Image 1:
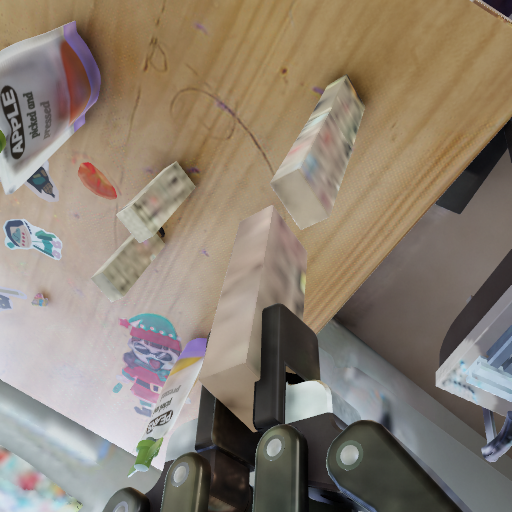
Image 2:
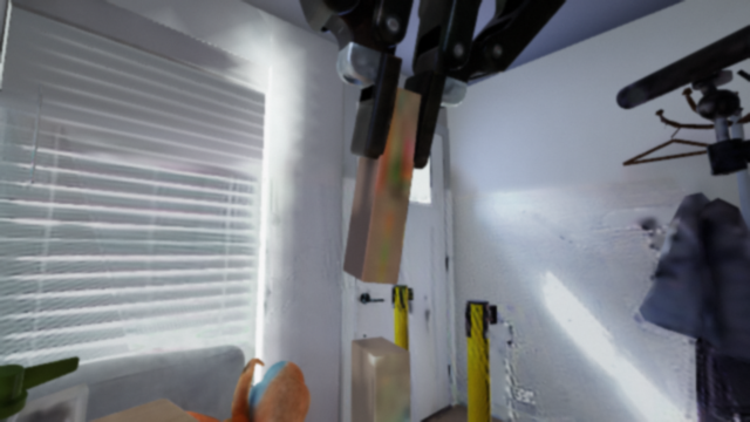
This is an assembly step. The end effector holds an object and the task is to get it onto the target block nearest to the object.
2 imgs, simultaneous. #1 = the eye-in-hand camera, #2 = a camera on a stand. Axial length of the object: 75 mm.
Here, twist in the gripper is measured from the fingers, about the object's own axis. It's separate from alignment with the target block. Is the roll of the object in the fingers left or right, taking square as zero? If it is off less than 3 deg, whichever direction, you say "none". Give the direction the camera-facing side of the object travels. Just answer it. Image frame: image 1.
none
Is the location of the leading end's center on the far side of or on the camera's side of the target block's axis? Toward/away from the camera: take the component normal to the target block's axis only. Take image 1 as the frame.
far side
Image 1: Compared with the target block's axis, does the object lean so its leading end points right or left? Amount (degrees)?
left, 9 deg
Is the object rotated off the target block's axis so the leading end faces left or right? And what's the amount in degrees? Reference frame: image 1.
left, 9 deg
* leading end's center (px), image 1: (274, 237)
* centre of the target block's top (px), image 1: (299, 200)
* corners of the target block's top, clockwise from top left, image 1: (268, 183), (298, 167), (330, 217), (300, 231)
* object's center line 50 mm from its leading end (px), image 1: (259, 330)
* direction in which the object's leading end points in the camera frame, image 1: [0.12, -0.59, 0.80]
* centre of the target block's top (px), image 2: (378, 345)
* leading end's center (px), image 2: (368, 277)
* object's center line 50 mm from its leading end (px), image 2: (385, 158)
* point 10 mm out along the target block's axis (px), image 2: (378, 319)
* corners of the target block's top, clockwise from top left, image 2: (350, 339), (382, 336), (410, 351), (374, 356)
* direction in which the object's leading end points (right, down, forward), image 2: [-0.15, 0.99, -0.05]
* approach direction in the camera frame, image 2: [0.00, 0.99, -0.12]
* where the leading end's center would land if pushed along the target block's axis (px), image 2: (368, 346)
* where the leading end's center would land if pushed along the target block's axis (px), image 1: (290, 203)
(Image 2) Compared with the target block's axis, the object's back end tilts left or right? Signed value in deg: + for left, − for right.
-9
